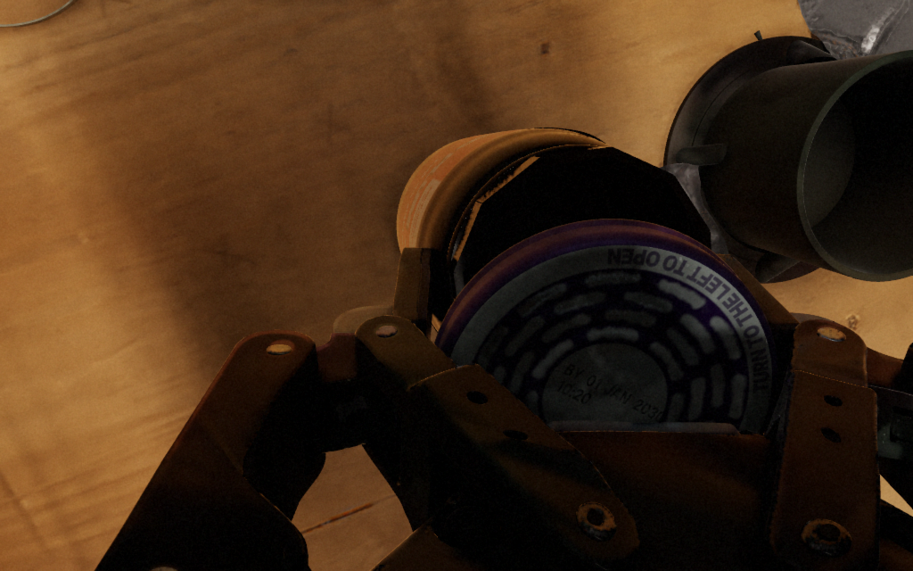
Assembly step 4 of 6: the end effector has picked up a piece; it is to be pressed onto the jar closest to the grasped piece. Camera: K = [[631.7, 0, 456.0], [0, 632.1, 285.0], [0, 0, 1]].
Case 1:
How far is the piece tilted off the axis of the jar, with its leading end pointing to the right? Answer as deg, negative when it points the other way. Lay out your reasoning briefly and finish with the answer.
Leading end at [595, 380]
10 mm back along its center line: [607, 406]
If it were straight, that would be at [614, 399]
The difference has a component of 6.2 px to the left
At about 5.13 px/mm, that's 6.2 / 5.13 = 1.2 mm
Its tail end leans asin(1.2 / 10) = 7° that way, so its leading end points to the right
So: 7

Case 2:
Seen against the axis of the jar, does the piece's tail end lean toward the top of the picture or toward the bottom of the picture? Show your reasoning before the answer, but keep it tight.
Leading end at [595, 380]
10 mm back along its center line: [607, 406]
If it were straight, that would be at [614, 399]
The difference has a component of 7.3 px toward the bottom of the picture
At about 5.05 px/mm, that's 7.3 / 5.05 = 1.4 mm
Its tail end leans asin(1.4 / 10) = 8° that way, so its leading end points toward the top of the picture
So: down

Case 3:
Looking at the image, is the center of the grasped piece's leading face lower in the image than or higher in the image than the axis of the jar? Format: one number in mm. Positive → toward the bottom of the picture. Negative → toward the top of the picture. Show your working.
Leading end at [595, 380], jar at [588, 285]
Gap along the axis ≈ 16.2 mm
Pushed straight on, it lands at [569, 354]
Its miss has a component of 69.2 px toward the bottom of the picture
Scale that way ≈ 4.32 px/mm
Offset = 69.2 / 4.32 = 16.0 mm
So: 16.0

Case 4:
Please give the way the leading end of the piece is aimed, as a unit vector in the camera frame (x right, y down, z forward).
[-0.02, -0.35, 0.94]

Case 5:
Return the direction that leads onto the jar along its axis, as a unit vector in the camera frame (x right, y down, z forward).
[-0.15, -0.21, 0.97]

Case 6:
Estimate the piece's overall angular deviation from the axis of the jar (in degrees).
11°

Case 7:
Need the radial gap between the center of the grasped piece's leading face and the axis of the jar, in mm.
16.4 mm
